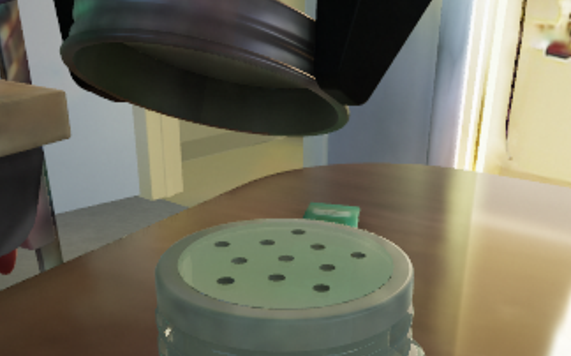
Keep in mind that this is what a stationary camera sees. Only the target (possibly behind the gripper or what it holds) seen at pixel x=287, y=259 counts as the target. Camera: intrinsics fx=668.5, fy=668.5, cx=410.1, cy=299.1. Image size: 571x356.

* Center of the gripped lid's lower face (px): (212, 98)
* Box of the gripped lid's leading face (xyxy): [58, 38, 347, 139]
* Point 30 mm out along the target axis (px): (287, 54)
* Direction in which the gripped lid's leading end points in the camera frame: [-0.15, 0.99, -0.02]
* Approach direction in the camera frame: [-0.08, 0.89, 0.44]
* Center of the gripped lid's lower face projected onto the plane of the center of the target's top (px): (218, 215)

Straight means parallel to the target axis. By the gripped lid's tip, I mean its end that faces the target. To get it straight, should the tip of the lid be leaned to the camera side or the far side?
Lean it 26° to the far side.

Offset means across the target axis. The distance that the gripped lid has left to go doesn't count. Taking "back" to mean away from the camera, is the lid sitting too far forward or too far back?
too far back

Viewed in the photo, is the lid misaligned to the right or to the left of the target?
Left

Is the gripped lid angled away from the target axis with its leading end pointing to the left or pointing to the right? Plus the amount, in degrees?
10 degrees left

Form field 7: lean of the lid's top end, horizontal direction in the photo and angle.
Right, 10°
